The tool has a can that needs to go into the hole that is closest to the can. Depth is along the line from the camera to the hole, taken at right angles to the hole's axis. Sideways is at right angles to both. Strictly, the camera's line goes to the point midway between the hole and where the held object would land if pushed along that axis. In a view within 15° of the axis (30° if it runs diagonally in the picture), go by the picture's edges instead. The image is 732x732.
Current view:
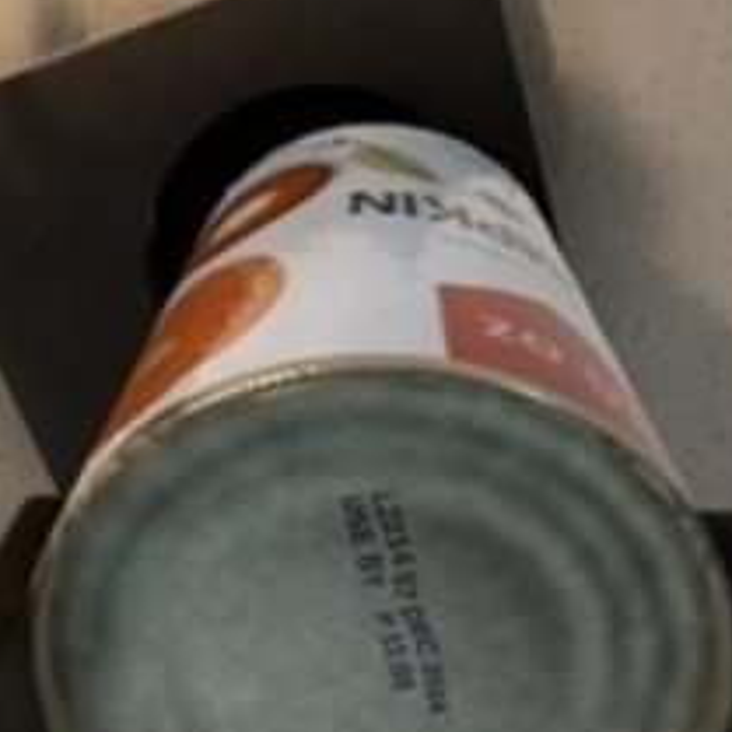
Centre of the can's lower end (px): [372, 307]
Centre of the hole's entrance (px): [318, 262]
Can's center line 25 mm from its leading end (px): [372, 357]
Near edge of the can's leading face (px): [306, 133]
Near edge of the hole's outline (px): [254, 96]
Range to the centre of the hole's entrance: 22.9 cm
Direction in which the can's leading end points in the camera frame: [0.08, -0.43, 0.90]

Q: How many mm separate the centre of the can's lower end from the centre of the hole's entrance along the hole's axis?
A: Hard to tell at this size: probably 16 to 40 mm. A closer look would help.
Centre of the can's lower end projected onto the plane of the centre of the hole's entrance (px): [359, 279]
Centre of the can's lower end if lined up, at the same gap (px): [327, 289]

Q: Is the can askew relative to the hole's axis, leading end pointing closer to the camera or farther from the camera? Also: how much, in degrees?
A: 0°

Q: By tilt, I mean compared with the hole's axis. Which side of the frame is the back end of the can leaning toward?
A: Left

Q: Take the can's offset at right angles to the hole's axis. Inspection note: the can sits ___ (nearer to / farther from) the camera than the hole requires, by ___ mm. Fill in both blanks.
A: Farther from, 7 mm

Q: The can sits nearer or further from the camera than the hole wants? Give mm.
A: Further, 7 mm.

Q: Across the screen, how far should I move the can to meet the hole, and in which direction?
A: 7 mm to the left

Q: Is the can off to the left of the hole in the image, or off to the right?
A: It's off to the right.
